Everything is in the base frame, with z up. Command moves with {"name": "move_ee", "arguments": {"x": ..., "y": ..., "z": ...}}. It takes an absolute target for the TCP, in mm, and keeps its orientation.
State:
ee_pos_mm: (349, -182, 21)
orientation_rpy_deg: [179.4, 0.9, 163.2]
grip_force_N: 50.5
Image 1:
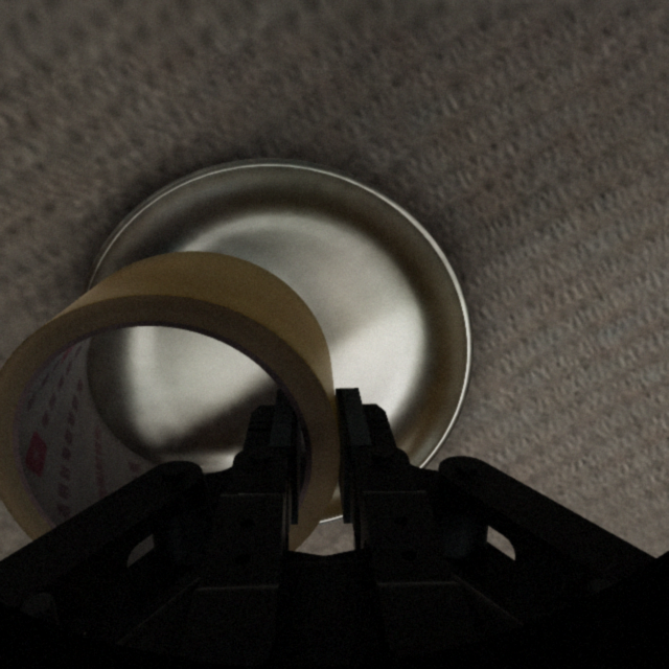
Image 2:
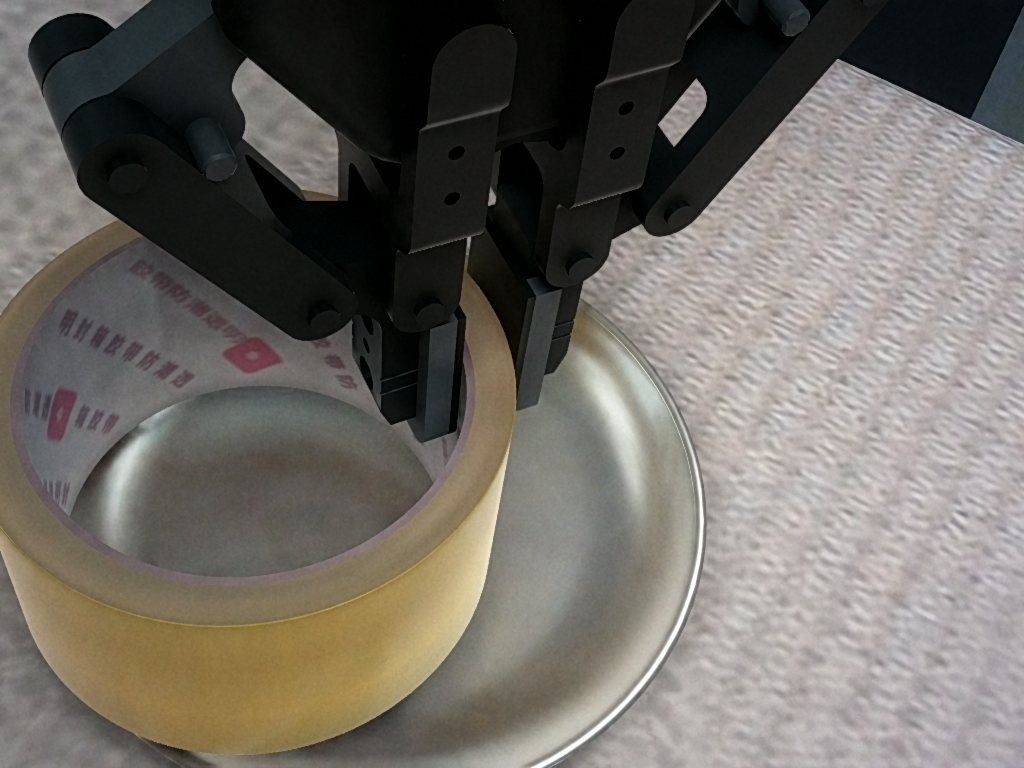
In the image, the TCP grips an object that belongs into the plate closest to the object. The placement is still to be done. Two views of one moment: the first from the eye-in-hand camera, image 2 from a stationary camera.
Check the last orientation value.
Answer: [179.4, 0.9, 163.2]
